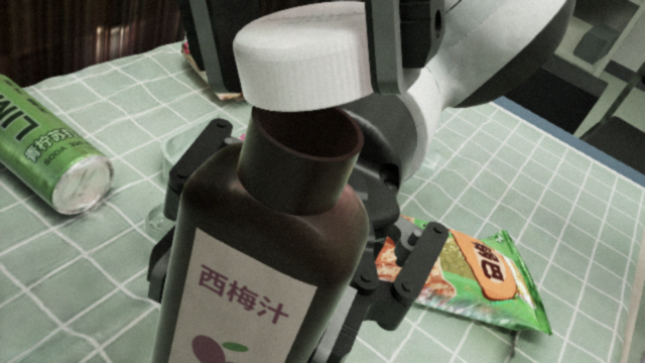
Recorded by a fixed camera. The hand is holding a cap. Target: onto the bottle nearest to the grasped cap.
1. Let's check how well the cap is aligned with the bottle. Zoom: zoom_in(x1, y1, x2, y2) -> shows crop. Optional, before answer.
zoom_in(140, 0, 430, 290)
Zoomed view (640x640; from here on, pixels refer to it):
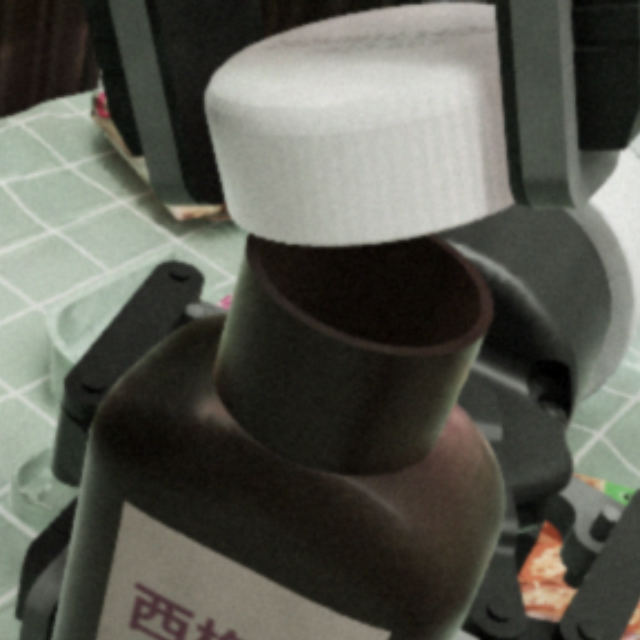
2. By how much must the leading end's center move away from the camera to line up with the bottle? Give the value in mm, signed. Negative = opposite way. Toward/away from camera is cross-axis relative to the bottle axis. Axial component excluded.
2.4
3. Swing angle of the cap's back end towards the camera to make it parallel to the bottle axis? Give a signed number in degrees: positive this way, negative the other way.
5
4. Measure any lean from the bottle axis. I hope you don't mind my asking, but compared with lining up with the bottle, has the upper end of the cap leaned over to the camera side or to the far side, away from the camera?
Far side
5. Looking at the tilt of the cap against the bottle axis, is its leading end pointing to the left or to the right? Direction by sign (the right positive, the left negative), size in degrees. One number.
27
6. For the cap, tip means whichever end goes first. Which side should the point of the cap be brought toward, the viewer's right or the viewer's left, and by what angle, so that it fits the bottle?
The viewer's left, 27°
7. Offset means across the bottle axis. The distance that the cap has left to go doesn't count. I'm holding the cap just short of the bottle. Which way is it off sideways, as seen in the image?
Left.
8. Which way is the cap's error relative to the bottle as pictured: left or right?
Left
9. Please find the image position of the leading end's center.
(393, 176)
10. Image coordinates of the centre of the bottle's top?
(372, 273)
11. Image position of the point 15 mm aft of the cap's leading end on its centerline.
(372, 56)
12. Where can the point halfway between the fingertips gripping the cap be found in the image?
(380, 141)
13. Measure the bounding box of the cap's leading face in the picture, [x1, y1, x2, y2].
[228, 119, 561, 247]
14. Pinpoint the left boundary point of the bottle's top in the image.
(248, 230)
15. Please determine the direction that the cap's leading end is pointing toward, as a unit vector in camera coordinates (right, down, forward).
[0.16, 0.85, 0.50]
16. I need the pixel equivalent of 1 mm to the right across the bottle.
7.5
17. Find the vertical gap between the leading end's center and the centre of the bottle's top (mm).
15.8 mm
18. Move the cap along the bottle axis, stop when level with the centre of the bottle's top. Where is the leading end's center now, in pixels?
(359, 279)
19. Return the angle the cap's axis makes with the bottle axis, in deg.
27°
